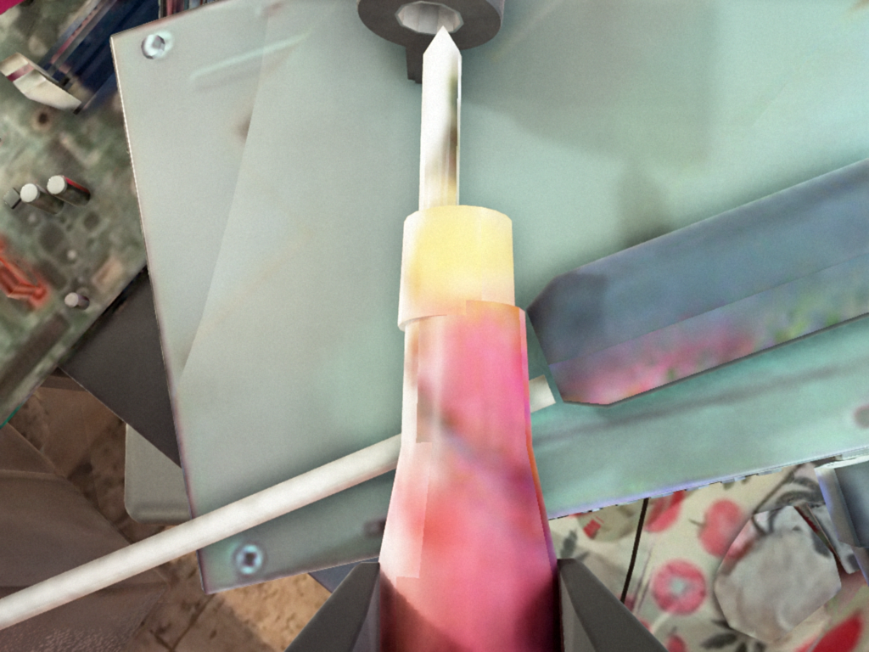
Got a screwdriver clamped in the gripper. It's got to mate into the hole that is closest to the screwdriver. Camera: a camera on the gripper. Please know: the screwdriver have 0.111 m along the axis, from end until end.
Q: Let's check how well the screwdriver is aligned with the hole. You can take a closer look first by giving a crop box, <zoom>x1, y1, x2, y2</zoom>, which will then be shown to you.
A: <zoom>290, 0, 550, 260</zoom>
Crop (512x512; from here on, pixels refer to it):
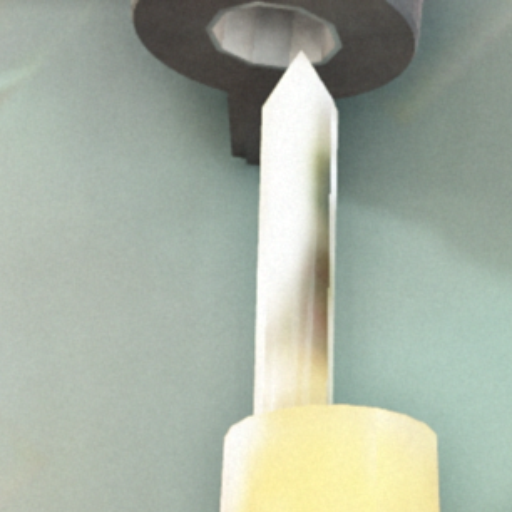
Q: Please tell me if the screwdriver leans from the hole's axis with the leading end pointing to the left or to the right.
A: left
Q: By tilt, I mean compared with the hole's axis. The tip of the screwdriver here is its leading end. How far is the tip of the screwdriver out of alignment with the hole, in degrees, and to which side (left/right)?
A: 4 degrees, left
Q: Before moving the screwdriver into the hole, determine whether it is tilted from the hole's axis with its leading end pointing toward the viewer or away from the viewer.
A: away
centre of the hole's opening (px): [274, 37]
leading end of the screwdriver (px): [301, 50]
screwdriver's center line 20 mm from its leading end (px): [296, 296]
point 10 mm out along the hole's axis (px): [261, 161]
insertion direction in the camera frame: [0.10, -0.99, 0.12]
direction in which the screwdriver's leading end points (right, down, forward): [0.02, -0.98, 0.22]
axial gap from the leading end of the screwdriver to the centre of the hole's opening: 1.9 mm
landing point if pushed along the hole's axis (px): [303, 26]
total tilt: 7 deg
